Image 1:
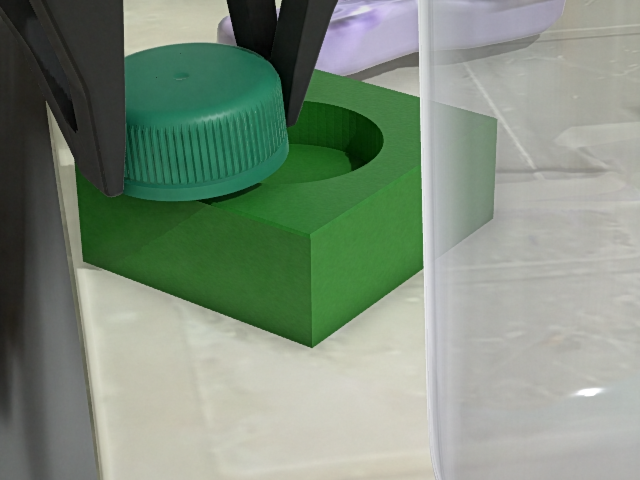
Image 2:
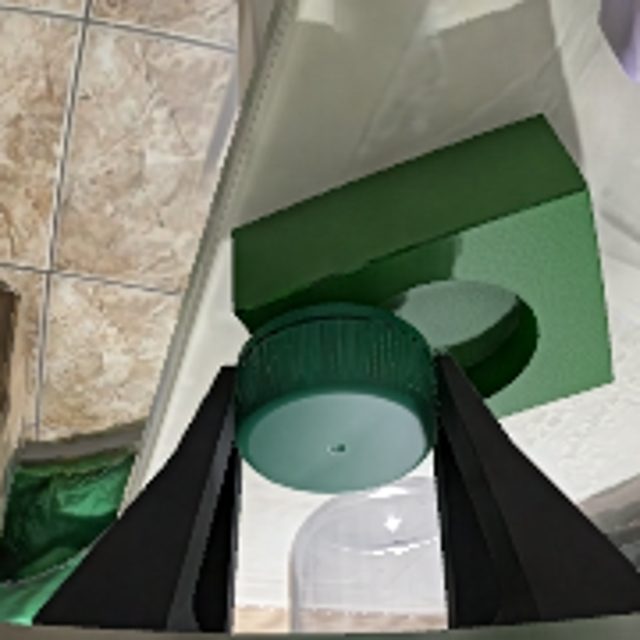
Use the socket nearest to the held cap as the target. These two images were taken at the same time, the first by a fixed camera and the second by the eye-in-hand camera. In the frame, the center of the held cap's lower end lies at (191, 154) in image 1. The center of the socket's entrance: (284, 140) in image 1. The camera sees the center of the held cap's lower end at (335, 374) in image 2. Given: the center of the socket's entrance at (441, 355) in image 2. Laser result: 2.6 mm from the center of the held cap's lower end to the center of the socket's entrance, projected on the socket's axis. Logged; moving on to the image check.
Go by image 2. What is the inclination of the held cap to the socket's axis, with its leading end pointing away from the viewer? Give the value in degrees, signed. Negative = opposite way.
+1
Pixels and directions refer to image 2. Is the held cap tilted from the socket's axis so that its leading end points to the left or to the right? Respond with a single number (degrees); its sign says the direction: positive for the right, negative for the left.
+4
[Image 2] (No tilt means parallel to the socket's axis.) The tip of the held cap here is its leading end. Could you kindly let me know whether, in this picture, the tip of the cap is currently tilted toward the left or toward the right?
The tip is tilted toward the right.
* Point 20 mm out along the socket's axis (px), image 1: (282, 58)
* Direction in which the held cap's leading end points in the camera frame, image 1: [0.07, 0.87, 0.49]
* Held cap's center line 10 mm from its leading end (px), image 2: (337, 411)
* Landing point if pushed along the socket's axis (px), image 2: (333, 364)
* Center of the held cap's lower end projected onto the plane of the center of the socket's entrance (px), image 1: (192, 165)
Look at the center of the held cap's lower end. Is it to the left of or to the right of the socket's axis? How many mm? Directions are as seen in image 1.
20.8 mm left
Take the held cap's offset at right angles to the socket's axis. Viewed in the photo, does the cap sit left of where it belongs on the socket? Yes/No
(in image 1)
Yes
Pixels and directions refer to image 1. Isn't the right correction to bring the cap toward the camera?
No
